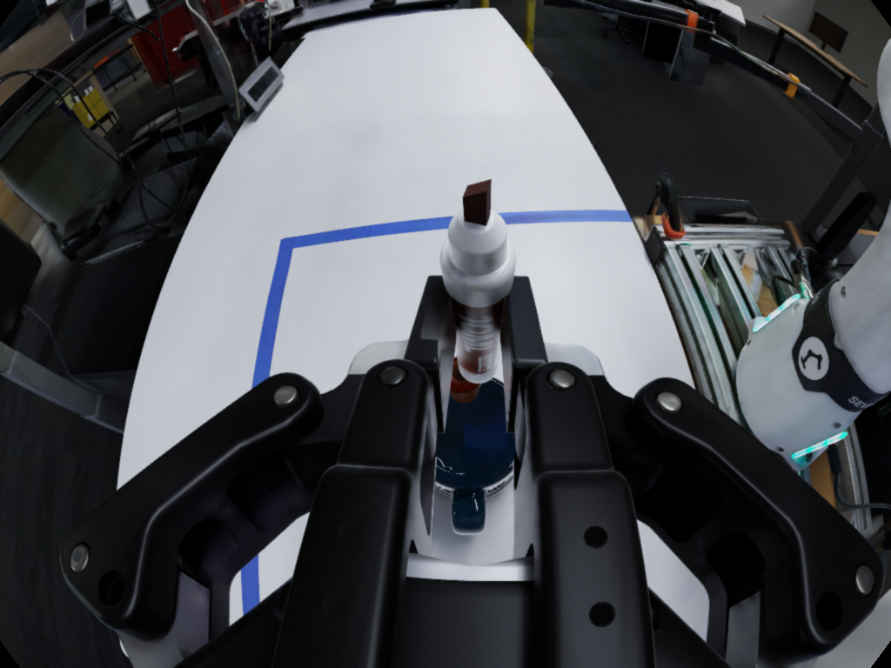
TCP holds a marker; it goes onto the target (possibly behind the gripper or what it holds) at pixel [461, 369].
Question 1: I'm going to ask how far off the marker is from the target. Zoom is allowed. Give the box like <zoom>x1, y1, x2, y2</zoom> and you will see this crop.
<zoom>420, 320, 520, 420</zoom>
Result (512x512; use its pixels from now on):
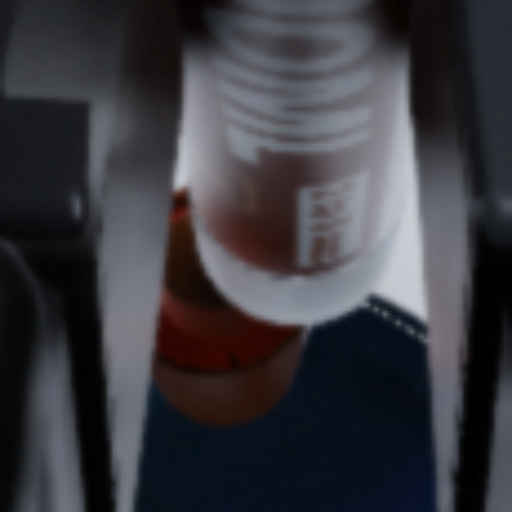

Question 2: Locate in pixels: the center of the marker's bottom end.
x=297, y=227

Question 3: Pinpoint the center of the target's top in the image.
x=213, y=254

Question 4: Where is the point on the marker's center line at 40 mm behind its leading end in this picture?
x=298, y=69

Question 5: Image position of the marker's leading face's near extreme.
x=303, y=326

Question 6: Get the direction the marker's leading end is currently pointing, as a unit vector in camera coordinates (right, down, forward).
[0.08, 0.35, 0.93]

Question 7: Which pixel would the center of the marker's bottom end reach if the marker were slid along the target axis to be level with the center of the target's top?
x=297, y=232

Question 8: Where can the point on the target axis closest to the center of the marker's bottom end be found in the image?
x=212, y=249

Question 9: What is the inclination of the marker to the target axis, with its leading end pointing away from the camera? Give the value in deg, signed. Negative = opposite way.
7

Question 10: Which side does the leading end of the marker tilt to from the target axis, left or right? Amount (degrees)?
0°

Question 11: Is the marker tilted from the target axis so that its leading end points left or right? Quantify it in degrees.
0°

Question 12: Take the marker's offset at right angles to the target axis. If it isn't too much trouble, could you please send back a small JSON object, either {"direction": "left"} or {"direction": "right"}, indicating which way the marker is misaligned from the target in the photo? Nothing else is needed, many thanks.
{"direction": "right"}

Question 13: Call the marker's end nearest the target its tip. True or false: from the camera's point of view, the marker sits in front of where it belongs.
False

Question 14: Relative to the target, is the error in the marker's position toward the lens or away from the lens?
Away from the lens
